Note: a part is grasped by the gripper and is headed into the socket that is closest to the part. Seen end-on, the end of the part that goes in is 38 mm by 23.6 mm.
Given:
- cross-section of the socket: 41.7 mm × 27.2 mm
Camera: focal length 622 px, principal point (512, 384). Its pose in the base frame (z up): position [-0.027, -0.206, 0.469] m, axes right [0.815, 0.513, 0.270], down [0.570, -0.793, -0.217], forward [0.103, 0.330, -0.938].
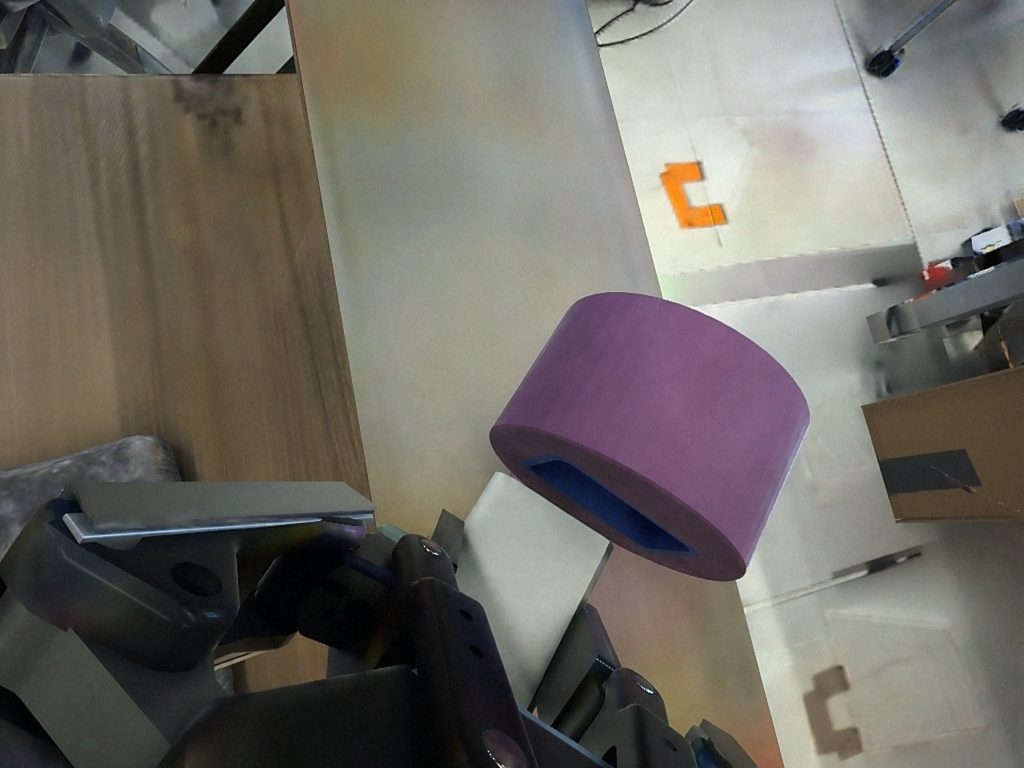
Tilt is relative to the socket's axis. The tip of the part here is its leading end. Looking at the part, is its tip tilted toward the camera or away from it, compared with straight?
away
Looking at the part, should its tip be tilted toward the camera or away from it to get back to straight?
toward
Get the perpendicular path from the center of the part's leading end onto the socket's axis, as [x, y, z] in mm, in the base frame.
[8.2, 0.0, 16.0]
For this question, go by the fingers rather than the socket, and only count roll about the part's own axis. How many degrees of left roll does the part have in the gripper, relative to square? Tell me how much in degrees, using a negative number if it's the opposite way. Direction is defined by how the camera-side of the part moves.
8
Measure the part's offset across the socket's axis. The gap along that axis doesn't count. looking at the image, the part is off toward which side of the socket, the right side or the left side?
the left side
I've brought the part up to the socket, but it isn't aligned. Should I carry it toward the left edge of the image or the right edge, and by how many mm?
The right edge, 13 mm
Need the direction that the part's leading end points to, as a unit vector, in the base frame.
[0.01, 1.00, -0.05]
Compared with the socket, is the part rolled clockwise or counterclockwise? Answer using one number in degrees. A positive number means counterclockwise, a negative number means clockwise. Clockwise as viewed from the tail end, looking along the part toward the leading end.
12
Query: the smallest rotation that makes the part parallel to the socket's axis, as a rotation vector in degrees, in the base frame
[3, 0, 0]
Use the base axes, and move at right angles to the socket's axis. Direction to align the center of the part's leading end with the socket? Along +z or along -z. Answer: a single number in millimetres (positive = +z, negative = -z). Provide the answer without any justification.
16
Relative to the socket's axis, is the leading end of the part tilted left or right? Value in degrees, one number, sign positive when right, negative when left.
-1
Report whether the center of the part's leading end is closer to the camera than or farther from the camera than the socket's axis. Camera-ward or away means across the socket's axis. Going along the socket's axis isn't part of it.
Farther
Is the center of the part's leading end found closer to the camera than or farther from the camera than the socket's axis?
Farther
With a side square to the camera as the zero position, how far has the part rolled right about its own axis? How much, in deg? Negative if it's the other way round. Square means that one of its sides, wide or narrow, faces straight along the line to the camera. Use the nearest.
5
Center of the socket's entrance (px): (606, 507)
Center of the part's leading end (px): (549, 512)
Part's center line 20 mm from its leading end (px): (513, 576)
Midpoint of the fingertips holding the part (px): (500, 584)
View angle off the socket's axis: 76 deg
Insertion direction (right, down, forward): [0.51, -0.79, 0.33]
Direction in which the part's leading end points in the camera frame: [0.50, -0.78, 0.38]
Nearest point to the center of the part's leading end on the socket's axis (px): (595, 528)
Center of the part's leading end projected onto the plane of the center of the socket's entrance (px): (560, 493)
